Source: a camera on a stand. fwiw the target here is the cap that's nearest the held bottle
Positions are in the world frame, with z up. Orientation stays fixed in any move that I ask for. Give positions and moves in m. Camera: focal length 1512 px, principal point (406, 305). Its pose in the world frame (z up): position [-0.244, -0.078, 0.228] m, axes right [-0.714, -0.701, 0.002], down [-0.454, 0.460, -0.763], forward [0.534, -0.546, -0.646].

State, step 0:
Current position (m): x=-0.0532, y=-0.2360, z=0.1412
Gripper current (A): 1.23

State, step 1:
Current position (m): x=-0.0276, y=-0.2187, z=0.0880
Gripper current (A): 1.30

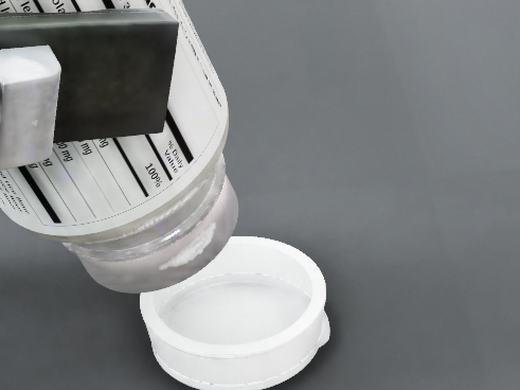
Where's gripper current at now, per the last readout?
1.30 A
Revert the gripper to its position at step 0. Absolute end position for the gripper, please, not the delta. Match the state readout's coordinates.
x=-0.0532, y=-0.2360, z=0.1412
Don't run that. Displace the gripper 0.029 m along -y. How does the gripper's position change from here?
x=0.0000, y=-0.0290, z=0.0000
